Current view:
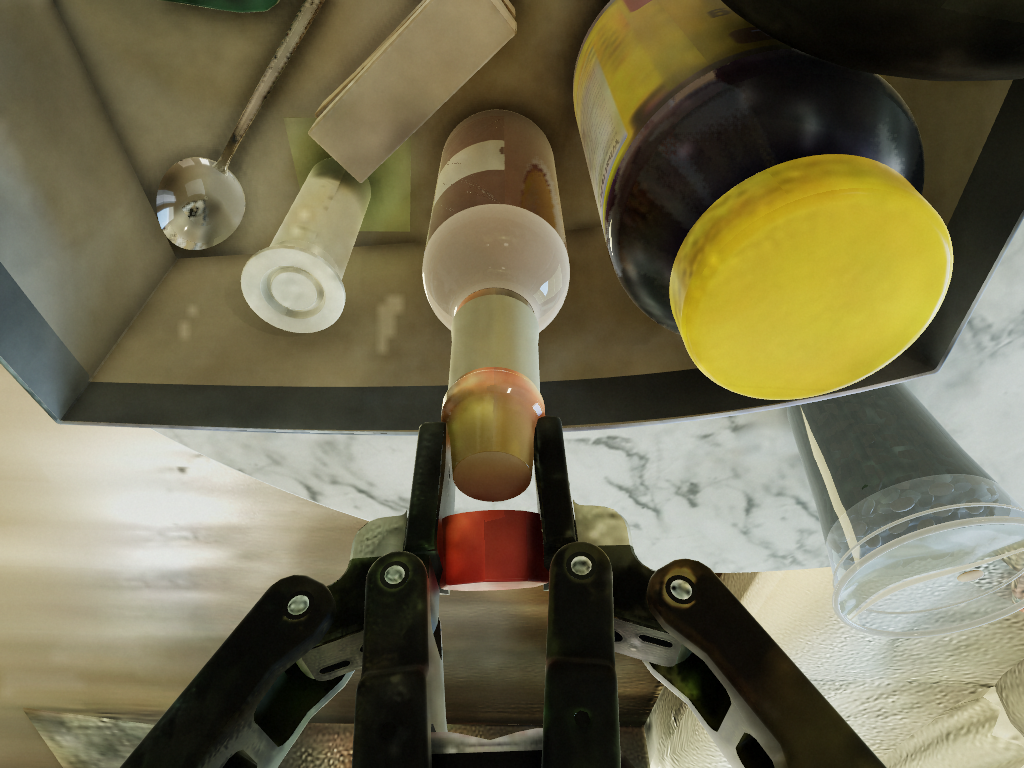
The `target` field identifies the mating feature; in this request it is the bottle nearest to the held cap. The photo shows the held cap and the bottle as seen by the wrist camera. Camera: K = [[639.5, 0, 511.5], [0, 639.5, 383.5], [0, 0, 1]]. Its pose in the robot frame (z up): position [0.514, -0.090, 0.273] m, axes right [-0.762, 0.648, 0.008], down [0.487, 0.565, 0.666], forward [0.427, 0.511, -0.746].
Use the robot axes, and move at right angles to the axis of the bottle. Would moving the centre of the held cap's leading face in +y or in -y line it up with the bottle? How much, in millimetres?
-y, 5.1 mm

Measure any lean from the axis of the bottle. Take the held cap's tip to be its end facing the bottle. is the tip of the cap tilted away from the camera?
no

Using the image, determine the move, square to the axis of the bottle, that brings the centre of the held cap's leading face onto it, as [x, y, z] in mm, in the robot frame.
[-4.4, -5.1, 0.0]

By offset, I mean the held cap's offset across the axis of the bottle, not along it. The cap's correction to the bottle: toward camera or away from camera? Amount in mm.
Toward camera, 6.7 mm.

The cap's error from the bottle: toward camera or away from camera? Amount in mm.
Away from camera, 6.7 mm.

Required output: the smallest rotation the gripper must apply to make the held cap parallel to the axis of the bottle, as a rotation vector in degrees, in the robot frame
[22, -16, 0]

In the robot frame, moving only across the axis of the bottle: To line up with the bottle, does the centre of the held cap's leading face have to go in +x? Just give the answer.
no

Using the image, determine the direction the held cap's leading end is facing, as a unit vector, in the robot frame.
[-0.27, -0.37, -0.89]

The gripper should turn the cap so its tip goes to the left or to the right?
So the tip goes to the right.

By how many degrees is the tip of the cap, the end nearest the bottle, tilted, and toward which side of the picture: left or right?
3° to the left
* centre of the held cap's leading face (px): (492, 519)
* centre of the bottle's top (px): (492, 477)
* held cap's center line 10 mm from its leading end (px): (493, 564)
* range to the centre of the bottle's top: 14.8 cm
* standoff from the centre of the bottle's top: 6.6 mm
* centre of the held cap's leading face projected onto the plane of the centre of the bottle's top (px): (492, 496)
